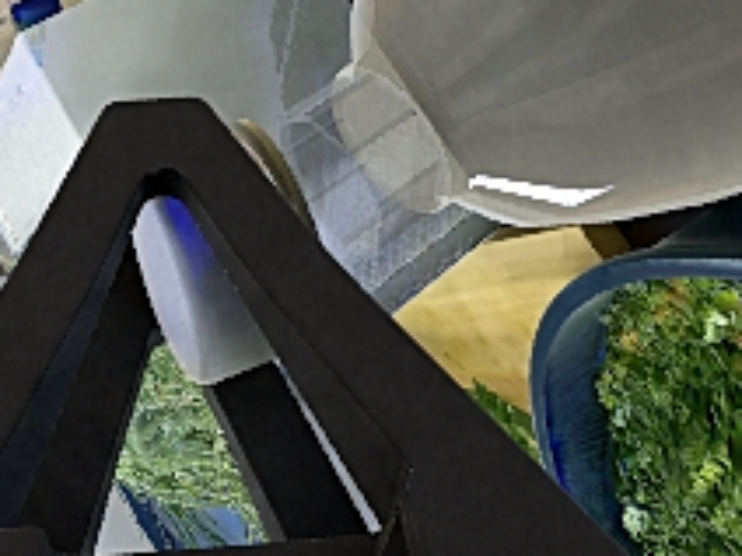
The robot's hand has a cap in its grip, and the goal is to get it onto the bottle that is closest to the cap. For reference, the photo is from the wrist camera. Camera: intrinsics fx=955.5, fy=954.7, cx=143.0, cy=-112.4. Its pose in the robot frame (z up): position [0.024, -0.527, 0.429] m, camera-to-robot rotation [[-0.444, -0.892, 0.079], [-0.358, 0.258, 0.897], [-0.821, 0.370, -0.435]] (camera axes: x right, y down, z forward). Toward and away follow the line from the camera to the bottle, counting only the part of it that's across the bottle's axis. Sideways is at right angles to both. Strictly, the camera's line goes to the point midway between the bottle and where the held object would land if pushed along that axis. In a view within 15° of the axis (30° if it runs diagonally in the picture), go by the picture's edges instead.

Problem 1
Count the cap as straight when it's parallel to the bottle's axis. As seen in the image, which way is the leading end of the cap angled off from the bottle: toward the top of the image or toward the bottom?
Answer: bottom

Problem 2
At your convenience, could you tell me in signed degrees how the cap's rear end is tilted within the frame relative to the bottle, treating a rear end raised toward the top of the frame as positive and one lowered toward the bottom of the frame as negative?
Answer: +14°

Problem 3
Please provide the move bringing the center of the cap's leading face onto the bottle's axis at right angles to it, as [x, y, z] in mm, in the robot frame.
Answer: [-1.6, 12.3, 0.0]

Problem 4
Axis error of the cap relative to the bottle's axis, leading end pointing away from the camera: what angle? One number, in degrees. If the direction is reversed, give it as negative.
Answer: -5

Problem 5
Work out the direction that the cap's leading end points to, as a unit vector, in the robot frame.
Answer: [-0.20, -0.16, -0.97]

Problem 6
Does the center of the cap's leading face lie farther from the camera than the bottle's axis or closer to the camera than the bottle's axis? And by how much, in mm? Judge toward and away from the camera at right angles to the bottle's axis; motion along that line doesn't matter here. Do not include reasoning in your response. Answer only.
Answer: closer, 12.2 mm

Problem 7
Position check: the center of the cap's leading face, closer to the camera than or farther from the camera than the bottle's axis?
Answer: closer

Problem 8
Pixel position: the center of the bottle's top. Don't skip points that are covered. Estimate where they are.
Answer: (324, 182)

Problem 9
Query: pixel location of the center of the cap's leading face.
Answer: (278, 232)

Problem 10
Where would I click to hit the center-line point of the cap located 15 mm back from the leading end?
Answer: (181, 267)

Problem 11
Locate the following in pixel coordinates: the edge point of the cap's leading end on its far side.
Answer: (253, 252)

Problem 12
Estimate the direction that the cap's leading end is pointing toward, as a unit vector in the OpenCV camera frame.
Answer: [0.94, -0.22, 0.26]

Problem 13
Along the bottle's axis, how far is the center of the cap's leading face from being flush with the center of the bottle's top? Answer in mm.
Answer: 16.7 mm

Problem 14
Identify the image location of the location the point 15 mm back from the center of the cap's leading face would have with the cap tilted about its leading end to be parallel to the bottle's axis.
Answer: (194, 290)

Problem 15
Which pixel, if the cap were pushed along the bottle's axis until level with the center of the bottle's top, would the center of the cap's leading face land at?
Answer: (363, 174)

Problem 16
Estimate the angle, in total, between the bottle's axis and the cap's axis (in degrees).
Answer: 15 degrees
